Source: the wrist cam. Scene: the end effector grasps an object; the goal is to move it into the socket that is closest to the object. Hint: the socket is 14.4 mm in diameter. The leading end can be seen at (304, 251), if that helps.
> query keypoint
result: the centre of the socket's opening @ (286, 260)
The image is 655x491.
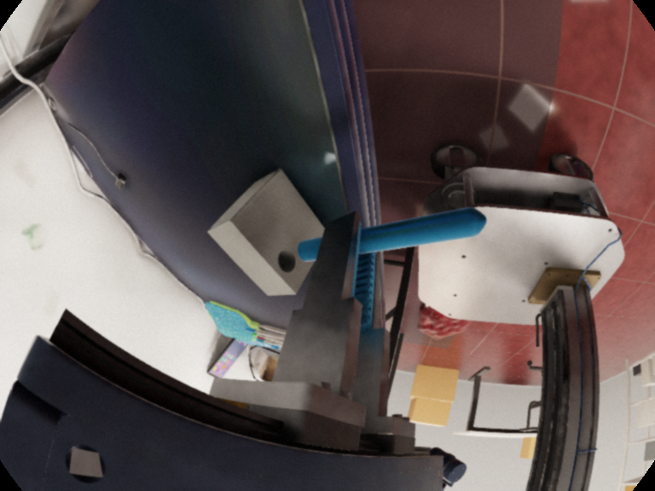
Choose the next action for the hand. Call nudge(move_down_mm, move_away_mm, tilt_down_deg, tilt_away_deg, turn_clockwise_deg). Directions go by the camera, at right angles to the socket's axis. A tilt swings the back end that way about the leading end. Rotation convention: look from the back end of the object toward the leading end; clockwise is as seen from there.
nudge(3.7, 4.4, -1, -2, 0)
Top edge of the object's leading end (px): (302, 240)
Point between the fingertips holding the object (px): (353, 235)
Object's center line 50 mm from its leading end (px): (385, 236)
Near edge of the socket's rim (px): (278, 262)
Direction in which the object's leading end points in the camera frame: [-0.78, 0.14, 0.61]
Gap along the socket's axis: 21.2 mm
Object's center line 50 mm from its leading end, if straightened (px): (383, 234)
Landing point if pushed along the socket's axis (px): (280, 256)
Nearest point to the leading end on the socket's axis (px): (311, 256)
